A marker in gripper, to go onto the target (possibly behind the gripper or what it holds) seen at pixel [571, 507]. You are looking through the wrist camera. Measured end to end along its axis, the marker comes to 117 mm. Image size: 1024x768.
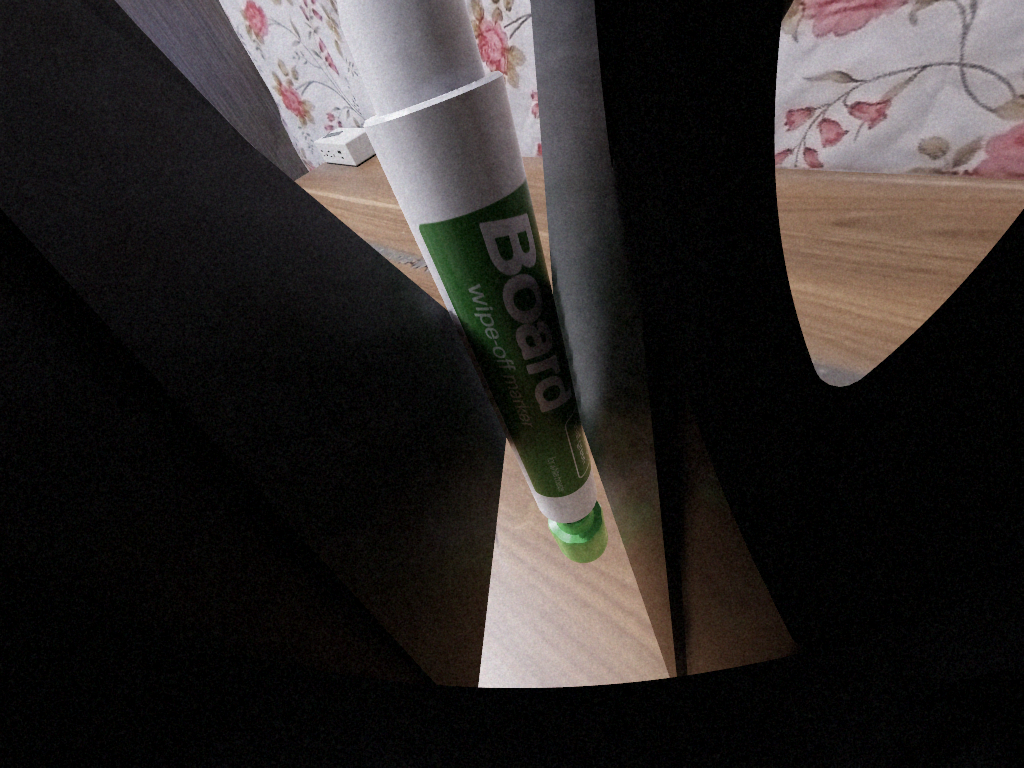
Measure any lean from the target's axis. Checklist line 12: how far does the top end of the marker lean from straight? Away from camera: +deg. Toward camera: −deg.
8°
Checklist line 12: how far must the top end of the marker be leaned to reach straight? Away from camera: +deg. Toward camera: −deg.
-8°
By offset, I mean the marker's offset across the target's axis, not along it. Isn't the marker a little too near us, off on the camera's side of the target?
No
